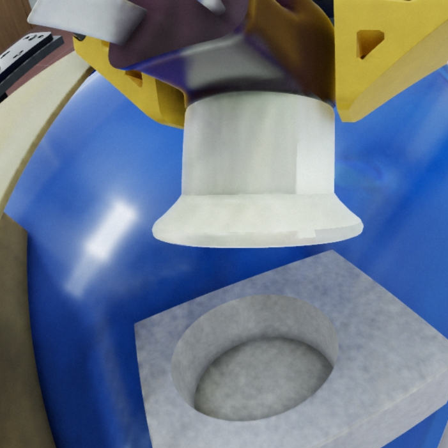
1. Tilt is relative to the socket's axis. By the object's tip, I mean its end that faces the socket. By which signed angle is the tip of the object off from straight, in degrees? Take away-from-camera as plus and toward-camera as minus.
-13°
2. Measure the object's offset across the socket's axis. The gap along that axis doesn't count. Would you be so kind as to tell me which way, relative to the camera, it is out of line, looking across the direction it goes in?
Away from the camera
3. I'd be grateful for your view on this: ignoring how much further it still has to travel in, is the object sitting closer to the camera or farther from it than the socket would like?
farther
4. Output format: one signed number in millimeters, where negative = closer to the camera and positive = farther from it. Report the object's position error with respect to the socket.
4.4
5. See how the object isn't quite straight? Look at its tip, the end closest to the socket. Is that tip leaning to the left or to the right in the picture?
Left
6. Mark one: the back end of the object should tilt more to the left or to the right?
left
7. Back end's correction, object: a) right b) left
b
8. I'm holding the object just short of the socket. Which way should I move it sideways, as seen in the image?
Left.
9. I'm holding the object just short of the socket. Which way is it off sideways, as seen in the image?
Right.
